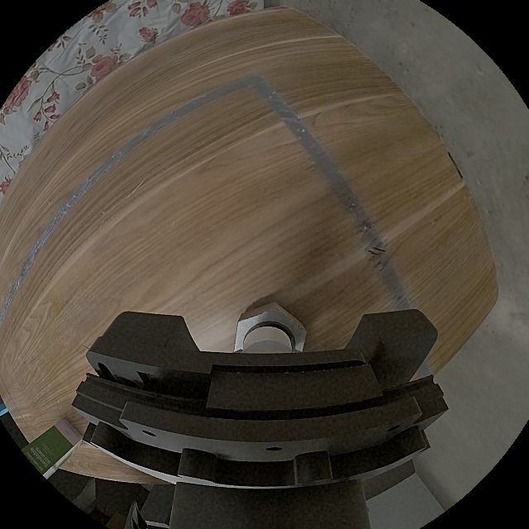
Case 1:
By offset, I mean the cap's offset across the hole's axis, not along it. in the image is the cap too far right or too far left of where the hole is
too far left

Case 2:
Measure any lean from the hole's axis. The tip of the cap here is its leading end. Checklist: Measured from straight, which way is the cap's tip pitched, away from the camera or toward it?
The tip is pitched 13° toward the camera.

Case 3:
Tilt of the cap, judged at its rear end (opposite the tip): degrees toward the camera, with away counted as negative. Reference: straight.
-13°

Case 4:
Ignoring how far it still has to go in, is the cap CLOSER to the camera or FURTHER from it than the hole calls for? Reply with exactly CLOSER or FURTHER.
CLOSER

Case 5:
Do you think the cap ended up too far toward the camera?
Yes

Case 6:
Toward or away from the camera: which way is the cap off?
Toward the camera
